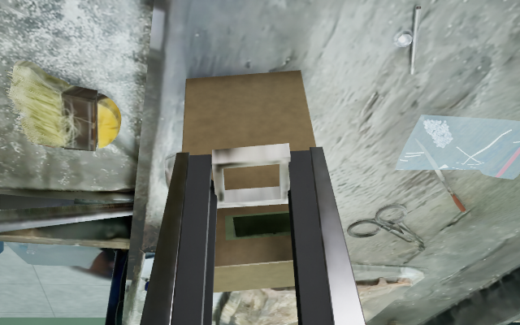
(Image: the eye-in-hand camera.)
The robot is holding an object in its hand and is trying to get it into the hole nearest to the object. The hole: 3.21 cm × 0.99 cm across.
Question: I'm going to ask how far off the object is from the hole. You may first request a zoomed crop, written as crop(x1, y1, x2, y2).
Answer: crop(140, 100, 340, 300)
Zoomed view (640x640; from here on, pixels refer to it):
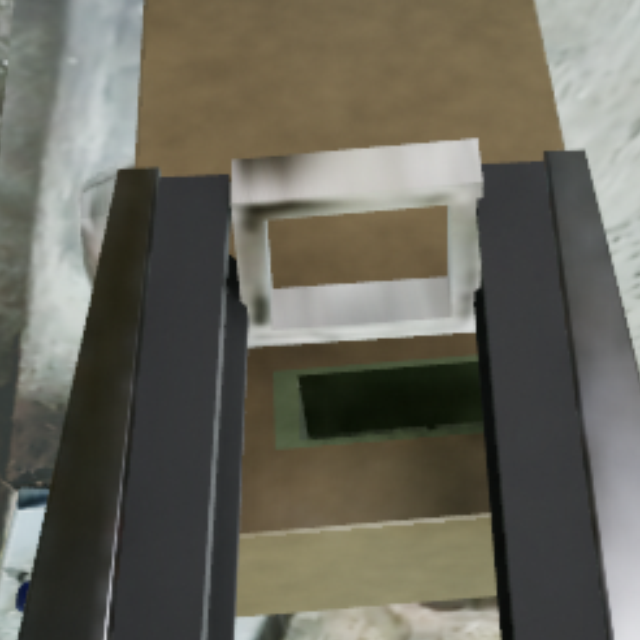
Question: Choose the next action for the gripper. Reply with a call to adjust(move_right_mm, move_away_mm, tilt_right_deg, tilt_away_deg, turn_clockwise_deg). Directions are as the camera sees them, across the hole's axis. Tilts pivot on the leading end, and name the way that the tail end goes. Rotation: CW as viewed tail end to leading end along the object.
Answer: adjust(6.7, 0.5, 1, 0, -1)
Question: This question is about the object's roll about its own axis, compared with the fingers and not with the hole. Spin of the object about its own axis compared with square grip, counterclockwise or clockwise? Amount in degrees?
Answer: Counterclockwise, 1°
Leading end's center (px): [361, 318]
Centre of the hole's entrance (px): [418, 398]
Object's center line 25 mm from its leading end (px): [345, 189]
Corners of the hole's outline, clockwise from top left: [297, 375], [533, 356], [543, 420], [300, 440]
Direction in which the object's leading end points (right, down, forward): [0.05, 0.62, 0.78]
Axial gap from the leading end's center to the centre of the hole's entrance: 20.9 mm
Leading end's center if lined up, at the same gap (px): [416, 311]
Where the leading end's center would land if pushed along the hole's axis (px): [369, 404]
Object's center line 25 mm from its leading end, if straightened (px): [349, 190]
